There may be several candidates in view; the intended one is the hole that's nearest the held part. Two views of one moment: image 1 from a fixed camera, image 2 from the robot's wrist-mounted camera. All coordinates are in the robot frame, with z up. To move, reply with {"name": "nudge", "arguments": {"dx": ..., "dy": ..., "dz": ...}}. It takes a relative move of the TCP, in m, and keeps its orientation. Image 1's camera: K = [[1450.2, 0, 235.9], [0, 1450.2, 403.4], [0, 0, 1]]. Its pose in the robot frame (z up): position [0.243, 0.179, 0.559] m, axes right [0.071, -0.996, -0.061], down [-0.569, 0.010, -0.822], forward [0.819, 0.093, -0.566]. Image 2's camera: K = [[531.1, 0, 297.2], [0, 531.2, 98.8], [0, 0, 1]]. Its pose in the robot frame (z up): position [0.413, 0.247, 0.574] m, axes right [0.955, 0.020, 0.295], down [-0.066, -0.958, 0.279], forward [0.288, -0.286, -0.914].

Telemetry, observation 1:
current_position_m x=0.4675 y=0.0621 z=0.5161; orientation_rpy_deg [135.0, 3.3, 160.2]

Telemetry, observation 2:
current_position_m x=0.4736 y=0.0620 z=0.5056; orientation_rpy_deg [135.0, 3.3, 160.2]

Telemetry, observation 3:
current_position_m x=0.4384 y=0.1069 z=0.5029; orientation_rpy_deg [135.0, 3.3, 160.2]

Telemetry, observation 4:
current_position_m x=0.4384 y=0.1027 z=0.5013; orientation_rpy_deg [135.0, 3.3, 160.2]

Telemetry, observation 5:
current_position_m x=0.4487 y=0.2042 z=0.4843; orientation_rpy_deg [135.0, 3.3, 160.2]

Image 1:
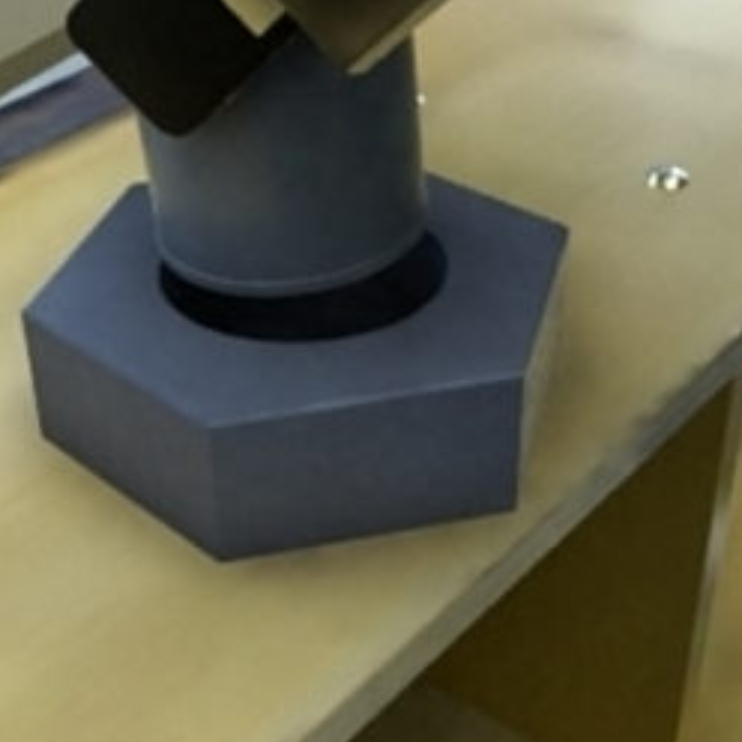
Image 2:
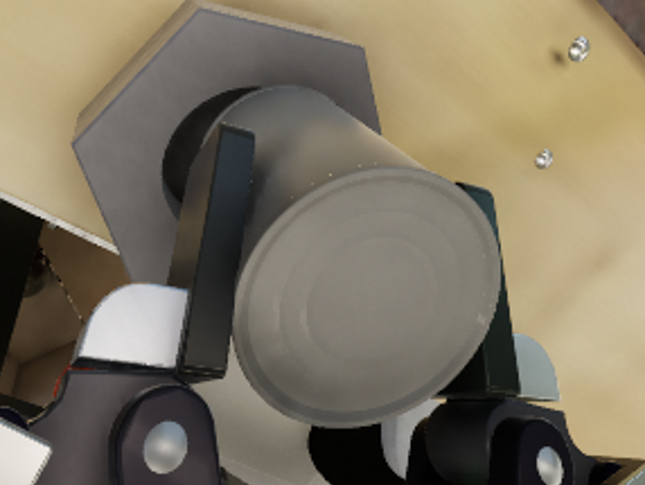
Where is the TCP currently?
x=0.4487 y=0.2042 z=0.4843

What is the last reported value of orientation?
[135.0, 3.3, 160.2]
